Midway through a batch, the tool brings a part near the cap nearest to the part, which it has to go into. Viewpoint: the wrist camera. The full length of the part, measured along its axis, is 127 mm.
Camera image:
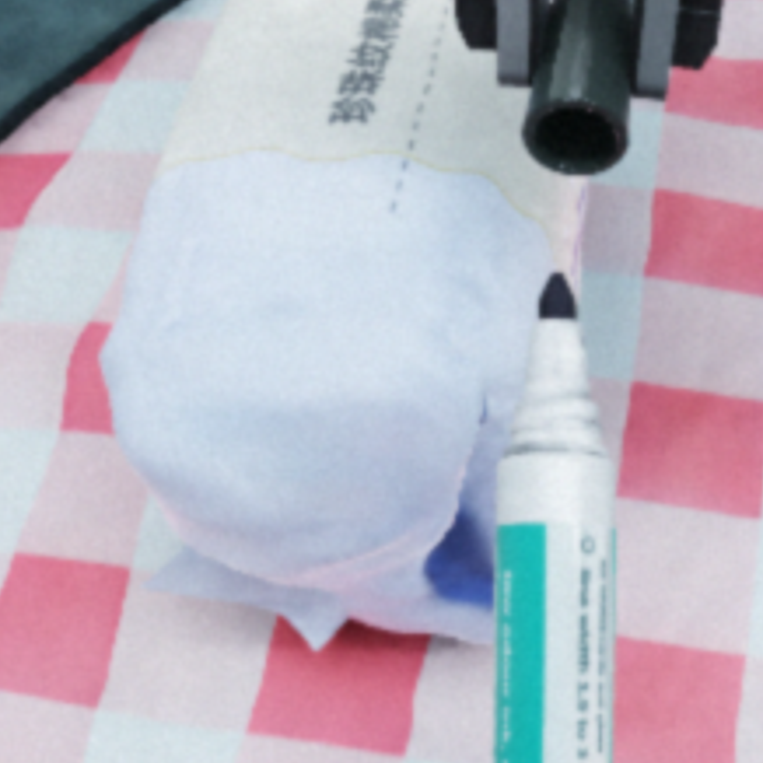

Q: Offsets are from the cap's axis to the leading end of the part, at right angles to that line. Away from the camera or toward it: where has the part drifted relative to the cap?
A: Toward it
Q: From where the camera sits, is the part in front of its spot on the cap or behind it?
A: in front
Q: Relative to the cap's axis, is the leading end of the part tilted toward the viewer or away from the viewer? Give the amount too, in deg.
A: Toward, 24°
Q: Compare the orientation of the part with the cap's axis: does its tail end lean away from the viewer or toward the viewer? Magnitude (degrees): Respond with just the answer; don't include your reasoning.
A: Away, 24°
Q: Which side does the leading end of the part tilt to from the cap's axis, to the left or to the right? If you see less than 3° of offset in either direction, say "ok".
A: Left
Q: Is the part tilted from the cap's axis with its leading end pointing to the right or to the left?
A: Left
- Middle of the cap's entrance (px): (575, 139)
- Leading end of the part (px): (557, 273)
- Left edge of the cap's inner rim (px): (533, 134)
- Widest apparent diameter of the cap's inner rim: 84 px
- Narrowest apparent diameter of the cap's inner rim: 60 px
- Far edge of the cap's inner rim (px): (571, 168)
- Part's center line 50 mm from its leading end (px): (554, 638)
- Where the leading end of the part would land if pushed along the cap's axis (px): (575, 130)
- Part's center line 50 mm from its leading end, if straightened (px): (517, 596)
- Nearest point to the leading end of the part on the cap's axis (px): (557, 282)
